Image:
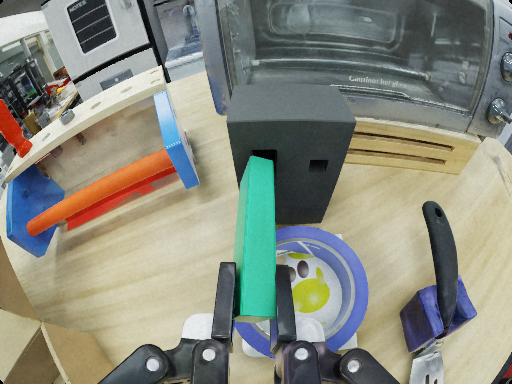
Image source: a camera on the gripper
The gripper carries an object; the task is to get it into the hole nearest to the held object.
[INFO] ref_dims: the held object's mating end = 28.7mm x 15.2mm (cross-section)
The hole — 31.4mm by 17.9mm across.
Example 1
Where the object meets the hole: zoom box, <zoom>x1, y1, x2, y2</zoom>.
<zoom>140, 120, 370, 350</zoom>
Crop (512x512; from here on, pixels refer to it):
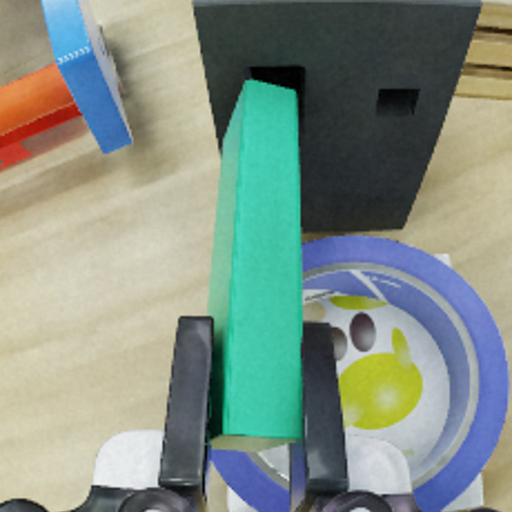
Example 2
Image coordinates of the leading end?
[257, 118]
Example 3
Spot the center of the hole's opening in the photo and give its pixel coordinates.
[275, 104]
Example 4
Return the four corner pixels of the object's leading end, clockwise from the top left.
[246, 77], [298, 90], [267, 153], [221, 143]
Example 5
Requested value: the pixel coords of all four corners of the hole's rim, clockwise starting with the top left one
[241, 66], [306, 65], [304, 136], [249, 137]
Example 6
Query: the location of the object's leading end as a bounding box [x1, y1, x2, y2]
[221, 77, 298, 153]
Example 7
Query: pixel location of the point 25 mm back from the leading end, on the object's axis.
[254, 186]
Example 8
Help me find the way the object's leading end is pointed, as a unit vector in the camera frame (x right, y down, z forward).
[0.03, -0.77, 0.64]
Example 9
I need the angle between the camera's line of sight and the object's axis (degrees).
45
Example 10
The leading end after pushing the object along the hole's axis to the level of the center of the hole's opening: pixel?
[258, 105]
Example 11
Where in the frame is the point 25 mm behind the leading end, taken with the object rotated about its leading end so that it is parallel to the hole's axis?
[256, 189]
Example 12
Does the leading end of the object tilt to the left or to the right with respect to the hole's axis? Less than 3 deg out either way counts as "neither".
neither
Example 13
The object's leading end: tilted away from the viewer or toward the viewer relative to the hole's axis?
Away
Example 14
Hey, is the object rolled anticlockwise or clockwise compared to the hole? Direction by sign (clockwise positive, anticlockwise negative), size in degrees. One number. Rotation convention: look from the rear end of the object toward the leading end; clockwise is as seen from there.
19
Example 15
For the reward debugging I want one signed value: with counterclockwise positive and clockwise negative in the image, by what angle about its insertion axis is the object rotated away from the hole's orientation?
-19°
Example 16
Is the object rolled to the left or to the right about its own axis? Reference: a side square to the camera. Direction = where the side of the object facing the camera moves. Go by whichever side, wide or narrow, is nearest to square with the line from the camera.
Right
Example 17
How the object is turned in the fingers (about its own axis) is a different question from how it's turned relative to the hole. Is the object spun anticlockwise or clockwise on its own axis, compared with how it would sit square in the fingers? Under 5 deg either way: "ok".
Clockwise
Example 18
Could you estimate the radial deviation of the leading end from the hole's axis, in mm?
5.2
